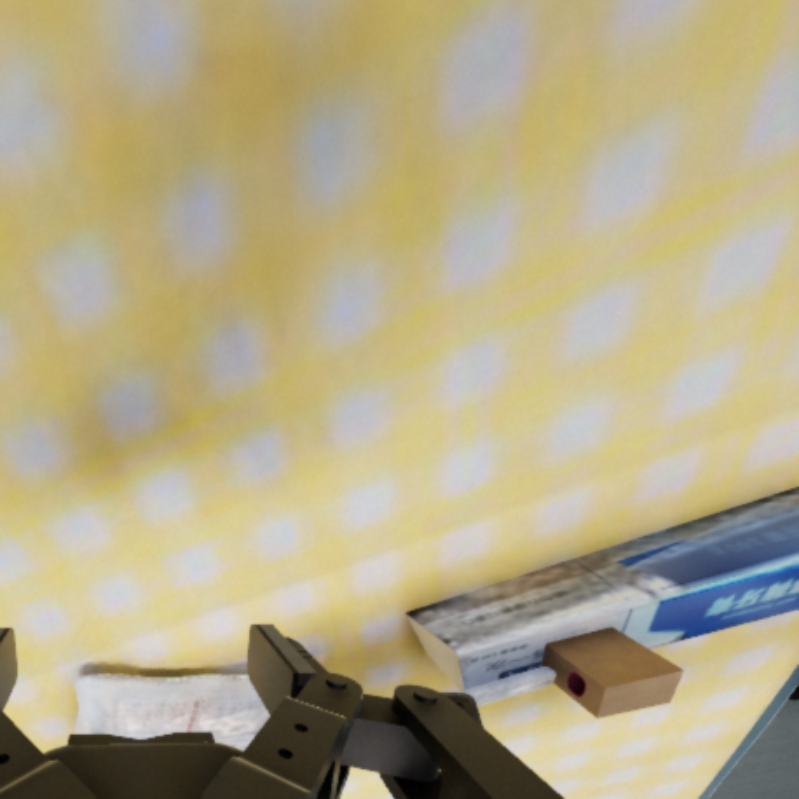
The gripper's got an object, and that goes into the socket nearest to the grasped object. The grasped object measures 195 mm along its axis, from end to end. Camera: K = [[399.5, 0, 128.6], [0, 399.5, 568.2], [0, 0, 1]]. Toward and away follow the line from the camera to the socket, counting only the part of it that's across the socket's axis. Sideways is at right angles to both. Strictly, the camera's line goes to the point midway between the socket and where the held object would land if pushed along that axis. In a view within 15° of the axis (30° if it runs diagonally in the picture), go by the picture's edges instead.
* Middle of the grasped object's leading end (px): [554, 673]
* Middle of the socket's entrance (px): [576, 684]
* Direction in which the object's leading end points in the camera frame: [0.93, -0.33, -0.13]
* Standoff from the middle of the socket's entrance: 2.6 mm
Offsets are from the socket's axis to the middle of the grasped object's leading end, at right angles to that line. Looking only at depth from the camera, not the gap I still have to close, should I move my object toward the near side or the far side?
Toward the near side.
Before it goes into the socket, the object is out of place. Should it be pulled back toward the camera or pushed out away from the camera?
Pulled back
